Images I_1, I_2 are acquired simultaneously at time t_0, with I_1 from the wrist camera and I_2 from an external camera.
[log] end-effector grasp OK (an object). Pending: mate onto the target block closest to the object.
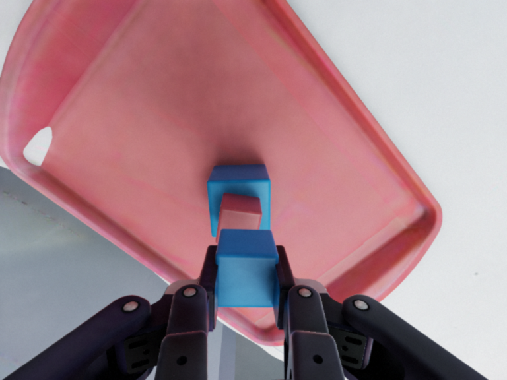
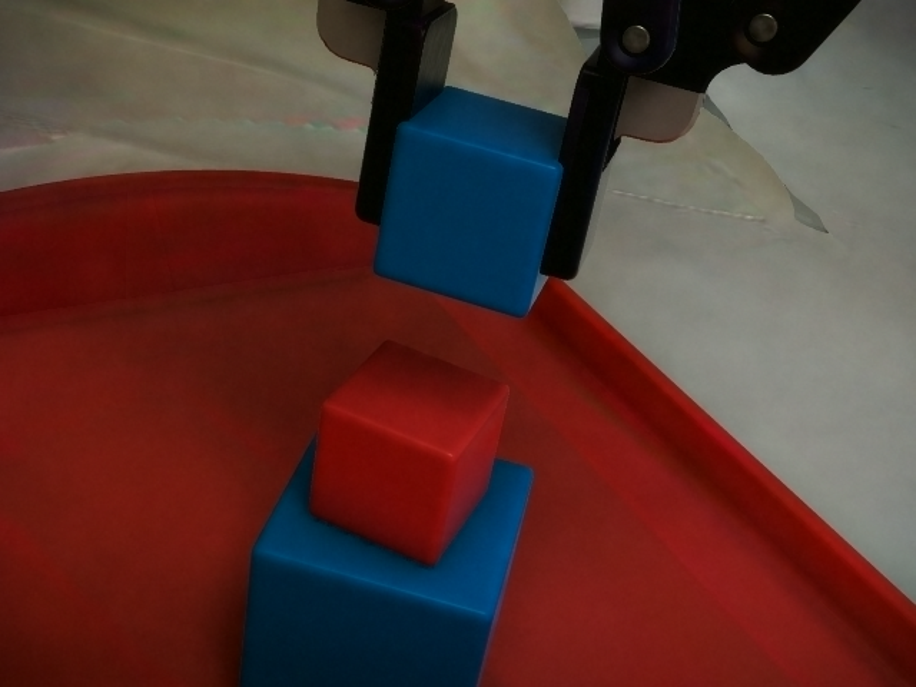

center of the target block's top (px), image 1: [238, 229]
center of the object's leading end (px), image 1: [245, 251]
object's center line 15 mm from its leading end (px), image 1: [245, 265]
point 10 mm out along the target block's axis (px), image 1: [238, 236]
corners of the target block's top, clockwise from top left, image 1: [220, 207], [262, 213], [255, 249], [214, 244]
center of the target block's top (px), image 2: [419, 392]
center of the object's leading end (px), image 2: [467, 270]
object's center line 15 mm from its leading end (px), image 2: [483, 196]
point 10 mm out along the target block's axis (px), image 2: [426, 351]
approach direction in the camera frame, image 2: [-0.16, 0.82, 0.54]
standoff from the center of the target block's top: 2.89 cm
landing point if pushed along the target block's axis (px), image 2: [443, 394]
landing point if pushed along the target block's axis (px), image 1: [245, 226]
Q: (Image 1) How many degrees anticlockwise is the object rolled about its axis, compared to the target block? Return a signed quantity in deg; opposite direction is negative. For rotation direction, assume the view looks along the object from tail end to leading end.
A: 7.2
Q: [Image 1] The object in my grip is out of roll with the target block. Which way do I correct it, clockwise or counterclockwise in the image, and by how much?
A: Clockwise, by 7.2°.
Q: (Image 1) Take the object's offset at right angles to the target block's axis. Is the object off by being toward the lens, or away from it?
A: Toward the lens, 1.9 mm.
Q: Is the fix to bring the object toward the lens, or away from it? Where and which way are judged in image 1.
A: Away from the lens, 1.9 mm.
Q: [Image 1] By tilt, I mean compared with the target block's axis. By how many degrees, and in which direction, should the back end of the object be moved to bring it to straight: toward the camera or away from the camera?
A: 5.4°, away from the camera
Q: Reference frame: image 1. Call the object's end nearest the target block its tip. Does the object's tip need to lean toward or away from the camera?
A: It needs to lean toward the camera.
